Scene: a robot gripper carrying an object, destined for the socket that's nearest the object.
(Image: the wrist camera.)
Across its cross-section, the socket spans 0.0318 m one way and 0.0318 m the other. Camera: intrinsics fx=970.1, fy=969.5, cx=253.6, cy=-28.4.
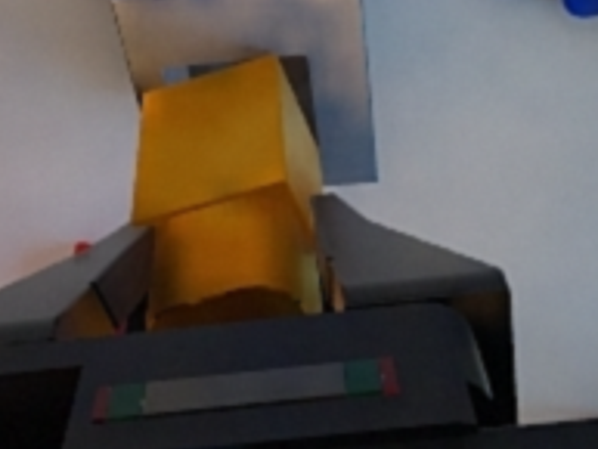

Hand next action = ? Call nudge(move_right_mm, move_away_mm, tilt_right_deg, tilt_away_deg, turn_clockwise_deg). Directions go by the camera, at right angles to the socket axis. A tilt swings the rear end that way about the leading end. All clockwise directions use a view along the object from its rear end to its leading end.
nudge(2.4, -0.3, -2, 2, 12)
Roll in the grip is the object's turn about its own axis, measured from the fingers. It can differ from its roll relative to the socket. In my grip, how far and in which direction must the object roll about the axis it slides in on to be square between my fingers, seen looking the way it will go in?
13° clockwise
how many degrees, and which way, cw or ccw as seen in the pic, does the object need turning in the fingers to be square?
13° cw
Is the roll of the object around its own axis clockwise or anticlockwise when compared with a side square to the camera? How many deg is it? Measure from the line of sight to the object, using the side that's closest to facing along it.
Anticlockwise, 19 degrees
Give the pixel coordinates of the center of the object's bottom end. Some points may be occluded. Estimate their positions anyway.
(232, 123)
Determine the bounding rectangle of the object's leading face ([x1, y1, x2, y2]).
[141, 52, 319, 188]
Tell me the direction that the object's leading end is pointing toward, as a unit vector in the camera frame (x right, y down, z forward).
[-0.03, -0.54, 0.84]
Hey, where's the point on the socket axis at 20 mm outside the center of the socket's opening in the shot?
(242, 181)
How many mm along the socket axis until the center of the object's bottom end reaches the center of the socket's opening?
2.4 mm
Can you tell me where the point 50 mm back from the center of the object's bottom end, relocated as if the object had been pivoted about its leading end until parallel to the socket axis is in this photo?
(225, 315)
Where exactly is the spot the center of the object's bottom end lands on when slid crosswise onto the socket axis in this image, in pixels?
(243, 123)
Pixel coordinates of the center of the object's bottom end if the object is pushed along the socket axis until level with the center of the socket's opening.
(233, 116)
